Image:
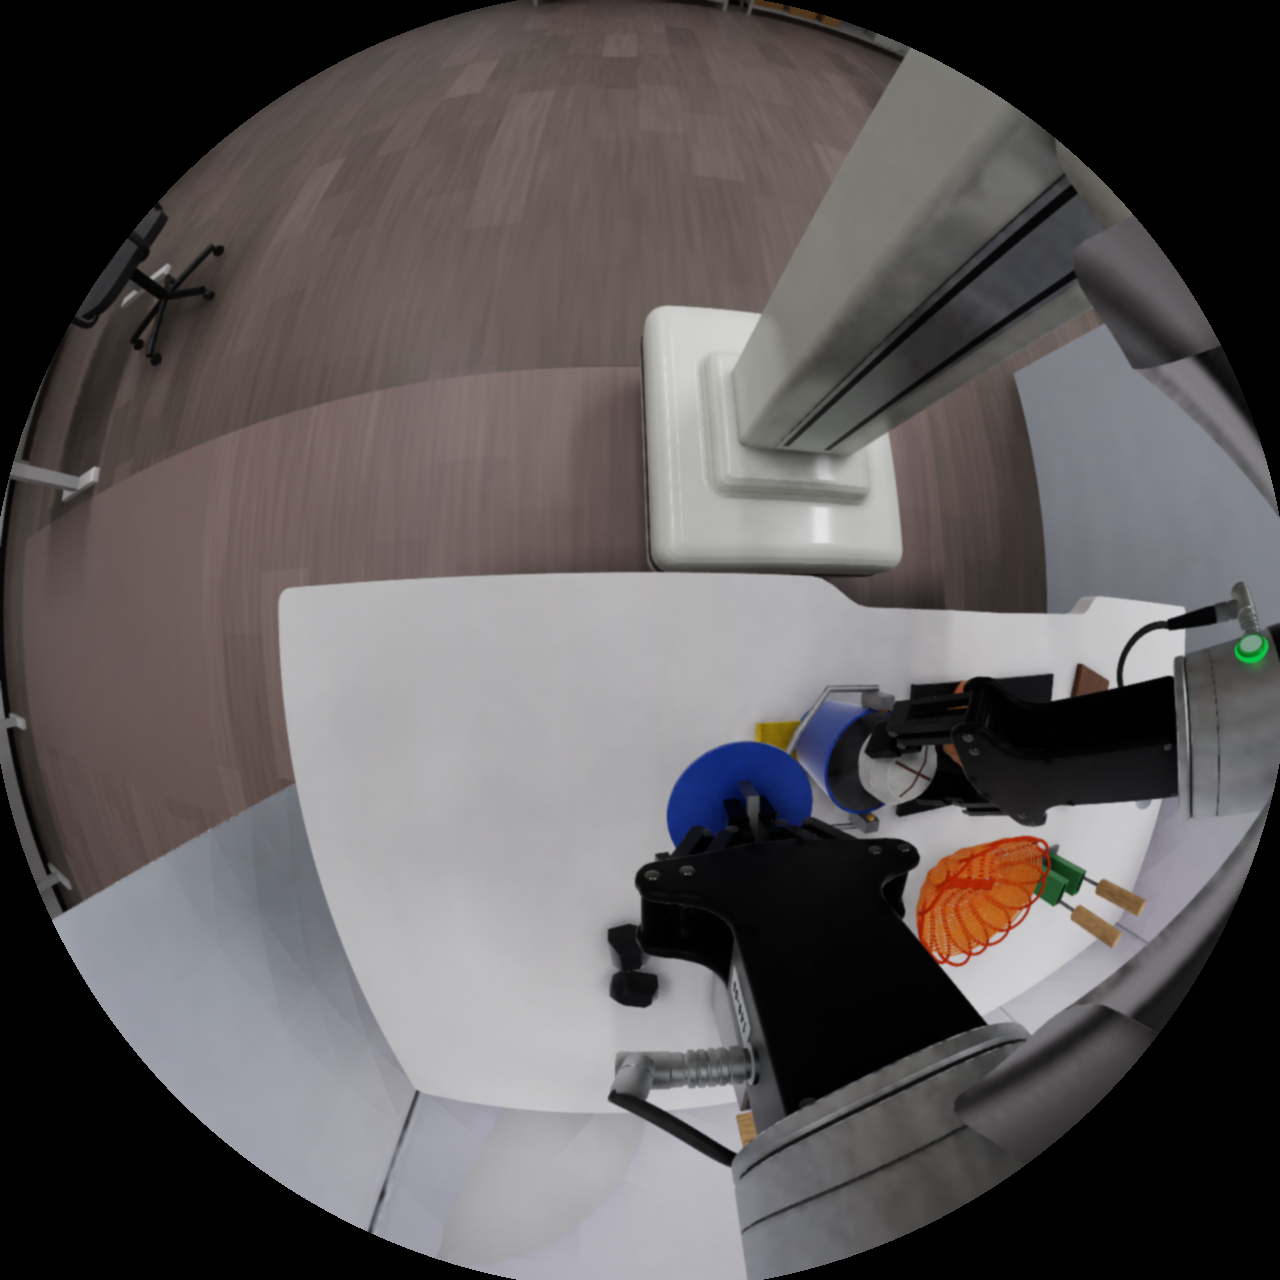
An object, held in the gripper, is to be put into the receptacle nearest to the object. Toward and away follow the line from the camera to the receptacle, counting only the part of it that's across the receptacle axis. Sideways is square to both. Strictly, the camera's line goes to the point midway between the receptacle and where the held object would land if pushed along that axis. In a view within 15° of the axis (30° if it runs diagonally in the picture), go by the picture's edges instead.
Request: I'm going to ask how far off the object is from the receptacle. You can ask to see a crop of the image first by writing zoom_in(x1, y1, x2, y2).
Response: zoom_in(730, 600, 990, 860)
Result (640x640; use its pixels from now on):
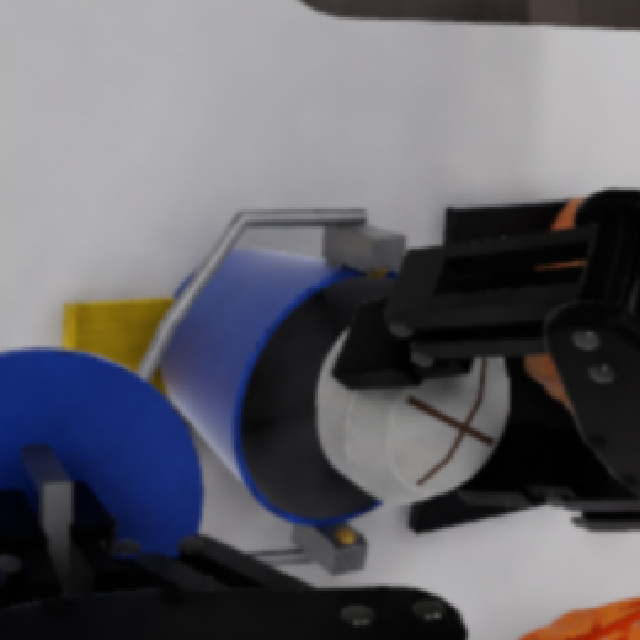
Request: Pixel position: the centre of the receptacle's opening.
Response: [350, 401]
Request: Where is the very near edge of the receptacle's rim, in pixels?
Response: [259, 352]
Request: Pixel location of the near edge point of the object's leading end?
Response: [326, 351]
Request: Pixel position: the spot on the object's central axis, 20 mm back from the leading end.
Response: [427, 408]
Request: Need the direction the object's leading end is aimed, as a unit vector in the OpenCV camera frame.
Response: [-0.06, -0.07, 1.00]
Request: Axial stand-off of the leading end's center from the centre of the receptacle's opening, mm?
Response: 9.6 mm
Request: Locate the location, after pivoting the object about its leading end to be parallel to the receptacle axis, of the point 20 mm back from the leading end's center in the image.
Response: [428, 406]
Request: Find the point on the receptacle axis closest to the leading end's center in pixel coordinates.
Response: [371, 413]
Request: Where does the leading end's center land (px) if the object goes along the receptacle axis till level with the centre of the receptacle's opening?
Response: [359, 370]
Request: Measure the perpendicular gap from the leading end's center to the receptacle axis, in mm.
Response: 7.8
